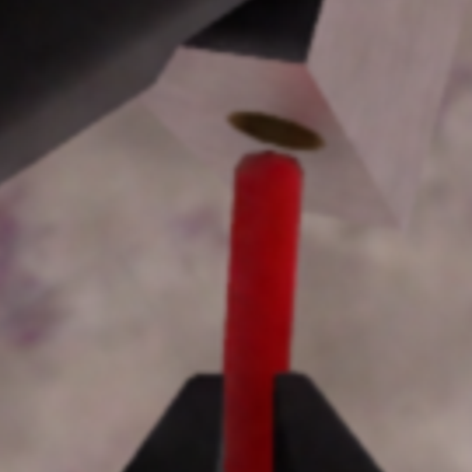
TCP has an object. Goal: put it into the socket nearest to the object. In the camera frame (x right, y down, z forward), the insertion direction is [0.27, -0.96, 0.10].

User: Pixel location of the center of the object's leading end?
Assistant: (270, 150)
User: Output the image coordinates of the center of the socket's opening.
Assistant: (275, 131)
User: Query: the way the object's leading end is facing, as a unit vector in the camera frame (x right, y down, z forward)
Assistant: [0.06, -0.99, -0.15]
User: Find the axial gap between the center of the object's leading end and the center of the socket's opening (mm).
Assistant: 2.6
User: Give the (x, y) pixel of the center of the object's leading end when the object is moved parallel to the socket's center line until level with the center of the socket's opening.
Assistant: (278, 123)
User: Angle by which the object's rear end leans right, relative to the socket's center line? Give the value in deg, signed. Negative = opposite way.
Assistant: +12
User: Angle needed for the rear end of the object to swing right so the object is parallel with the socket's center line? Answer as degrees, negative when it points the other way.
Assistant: -12
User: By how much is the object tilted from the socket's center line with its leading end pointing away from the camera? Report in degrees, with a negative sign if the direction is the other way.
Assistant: -15
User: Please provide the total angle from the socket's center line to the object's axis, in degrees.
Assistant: 19
